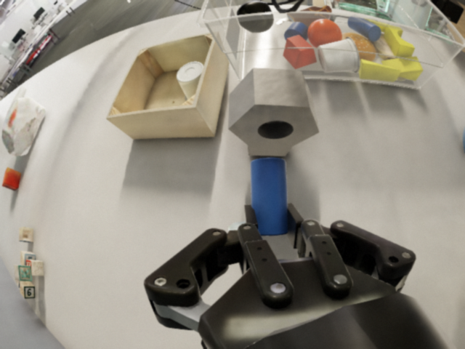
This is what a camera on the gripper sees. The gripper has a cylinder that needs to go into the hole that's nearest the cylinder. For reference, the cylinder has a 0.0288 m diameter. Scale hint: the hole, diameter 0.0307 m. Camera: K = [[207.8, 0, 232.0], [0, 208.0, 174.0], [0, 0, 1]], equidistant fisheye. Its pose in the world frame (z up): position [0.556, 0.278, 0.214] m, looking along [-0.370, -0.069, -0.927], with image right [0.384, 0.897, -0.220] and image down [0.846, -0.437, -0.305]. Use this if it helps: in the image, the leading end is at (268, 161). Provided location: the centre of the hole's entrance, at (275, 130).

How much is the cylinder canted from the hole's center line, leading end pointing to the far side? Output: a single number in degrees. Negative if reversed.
-9
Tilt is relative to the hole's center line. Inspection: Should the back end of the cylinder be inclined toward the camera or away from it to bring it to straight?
The back end should be inclined 9° toward the camera.
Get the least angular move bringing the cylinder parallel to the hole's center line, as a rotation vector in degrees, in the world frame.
[-4, -8, 0]
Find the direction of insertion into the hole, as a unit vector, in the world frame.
[-0.91, 0.41, 0.00]
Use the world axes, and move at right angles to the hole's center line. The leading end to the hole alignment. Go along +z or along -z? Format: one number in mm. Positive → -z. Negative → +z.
-1
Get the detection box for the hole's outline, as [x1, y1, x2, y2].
[257, 120, 293, 138]
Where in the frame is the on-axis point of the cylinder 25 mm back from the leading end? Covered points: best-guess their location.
(269, 192)
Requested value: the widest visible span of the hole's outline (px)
36
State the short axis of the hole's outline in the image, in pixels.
18
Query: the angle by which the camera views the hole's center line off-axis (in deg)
60
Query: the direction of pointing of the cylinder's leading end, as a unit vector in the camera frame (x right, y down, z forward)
[-0.01, -0.99, 0.16]
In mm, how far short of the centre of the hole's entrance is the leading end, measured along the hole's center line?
27 mm
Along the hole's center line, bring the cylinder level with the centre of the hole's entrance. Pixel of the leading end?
(266, 132)
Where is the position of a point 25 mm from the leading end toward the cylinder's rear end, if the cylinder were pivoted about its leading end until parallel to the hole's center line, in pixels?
(269, 191)
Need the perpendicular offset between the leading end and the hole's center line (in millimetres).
8
